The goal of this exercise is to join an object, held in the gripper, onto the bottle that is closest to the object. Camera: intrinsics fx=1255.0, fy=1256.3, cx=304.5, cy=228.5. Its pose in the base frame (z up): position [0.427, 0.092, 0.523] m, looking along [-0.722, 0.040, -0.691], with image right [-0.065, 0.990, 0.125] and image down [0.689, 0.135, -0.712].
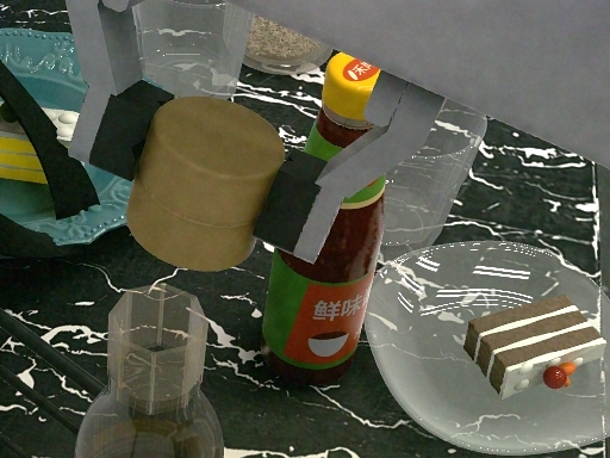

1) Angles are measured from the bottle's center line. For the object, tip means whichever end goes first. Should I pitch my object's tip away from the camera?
Yes.
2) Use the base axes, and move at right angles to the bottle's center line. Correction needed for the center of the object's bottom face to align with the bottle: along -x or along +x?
-x
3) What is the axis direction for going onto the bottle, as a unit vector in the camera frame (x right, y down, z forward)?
[-0.12, 0.71, 0.69]
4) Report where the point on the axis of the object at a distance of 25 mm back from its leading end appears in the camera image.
(219, 138)
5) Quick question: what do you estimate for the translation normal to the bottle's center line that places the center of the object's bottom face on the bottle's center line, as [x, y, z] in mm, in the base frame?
[-3.0, -6.0, 0.0]
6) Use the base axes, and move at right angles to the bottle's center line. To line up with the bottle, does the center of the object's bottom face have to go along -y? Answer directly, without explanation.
yes
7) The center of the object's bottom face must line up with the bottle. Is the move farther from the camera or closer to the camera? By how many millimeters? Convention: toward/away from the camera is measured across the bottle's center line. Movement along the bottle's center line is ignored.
farther, 3.5 mm
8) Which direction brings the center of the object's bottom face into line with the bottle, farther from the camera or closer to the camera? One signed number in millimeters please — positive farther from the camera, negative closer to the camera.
+3.5
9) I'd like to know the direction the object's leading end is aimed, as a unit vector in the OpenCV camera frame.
[-0.29, 0.75, 0.59]
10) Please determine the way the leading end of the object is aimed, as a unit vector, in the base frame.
[0.11, -0.17, -0.98]
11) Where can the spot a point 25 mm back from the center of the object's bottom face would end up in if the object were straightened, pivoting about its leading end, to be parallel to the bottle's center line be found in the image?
(198, 142)
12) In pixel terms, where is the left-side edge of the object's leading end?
(125, 213)
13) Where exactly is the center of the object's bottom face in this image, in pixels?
(190, 227)
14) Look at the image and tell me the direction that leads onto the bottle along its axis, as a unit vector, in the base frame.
[0.00, 0.00, -1.00]
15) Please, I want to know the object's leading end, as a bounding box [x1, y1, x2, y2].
[125, 185, 254, 273]
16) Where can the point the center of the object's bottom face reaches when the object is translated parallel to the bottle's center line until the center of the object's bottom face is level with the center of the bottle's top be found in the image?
(181, 331)
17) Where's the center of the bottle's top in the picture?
(158, 318)
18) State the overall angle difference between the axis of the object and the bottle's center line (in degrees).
11.4 degrees
